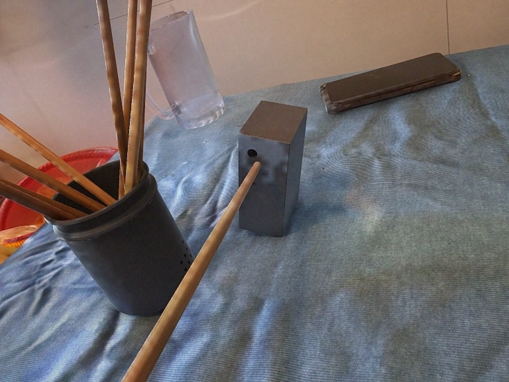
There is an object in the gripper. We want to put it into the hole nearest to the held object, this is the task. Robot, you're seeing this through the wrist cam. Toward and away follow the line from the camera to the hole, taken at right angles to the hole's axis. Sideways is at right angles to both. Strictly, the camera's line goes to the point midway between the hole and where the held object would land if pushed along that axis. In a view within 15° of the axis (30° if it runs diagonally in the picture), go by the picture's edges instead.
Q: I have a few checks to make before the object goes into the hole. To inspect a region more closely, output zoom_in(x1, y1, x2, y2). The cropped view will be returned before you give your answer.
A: zoom_in(210, 130, 310, 230)
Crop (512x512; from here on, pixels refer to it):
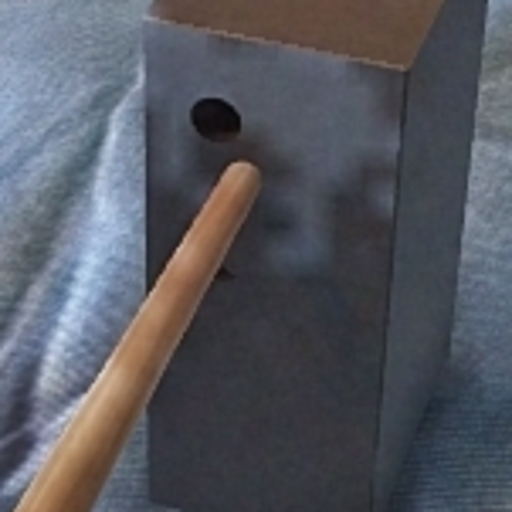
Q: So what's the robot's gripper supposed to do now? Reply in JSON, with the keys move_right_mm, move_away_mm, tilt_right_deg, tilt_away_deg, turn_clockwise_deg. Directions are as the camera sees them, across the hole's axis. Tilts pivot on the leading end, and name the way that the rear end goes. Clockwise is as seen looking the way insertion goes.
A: {"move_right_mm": -7.9, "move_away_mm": -4.1, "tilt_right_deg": 0, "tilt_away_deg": 12, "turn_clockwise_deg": 0}
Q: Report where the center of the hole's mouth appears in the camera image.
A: (216, 120)
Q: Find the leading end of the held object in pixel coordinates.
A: (245, 176)
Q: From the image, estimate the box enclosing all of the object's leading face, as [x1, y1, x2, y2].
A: [226, 158, 264, 193]
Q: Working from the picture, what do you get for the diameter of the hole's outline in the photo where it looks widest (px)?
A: 54
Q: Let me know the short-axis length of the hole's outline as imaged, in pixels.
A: 43
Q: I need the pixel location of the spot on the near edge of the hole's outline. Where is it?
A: (227, 101)
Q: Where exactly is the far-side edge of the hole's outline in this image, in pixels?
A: (205, 138)
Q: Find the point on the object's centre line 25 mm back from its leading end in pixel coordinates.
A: (204, 247)
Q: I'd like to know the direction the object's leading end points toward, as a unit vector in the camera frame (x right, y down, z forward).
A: [0.23, -0.45, 0.86]
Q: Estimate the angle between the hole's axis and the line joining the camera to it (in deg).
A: 38
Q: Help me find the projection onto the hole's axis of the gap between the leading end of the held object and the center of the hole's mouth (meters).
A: 0.0026
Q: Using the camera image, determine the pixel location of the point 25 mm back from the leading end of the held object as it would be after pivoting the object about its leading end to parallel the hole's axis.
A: (188, 274)
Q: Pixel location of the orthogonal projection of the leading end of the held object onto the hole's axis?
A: (210, 129)
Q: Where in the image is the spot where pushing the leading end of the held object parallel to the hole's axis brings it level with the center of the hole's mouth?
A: (250, 166)
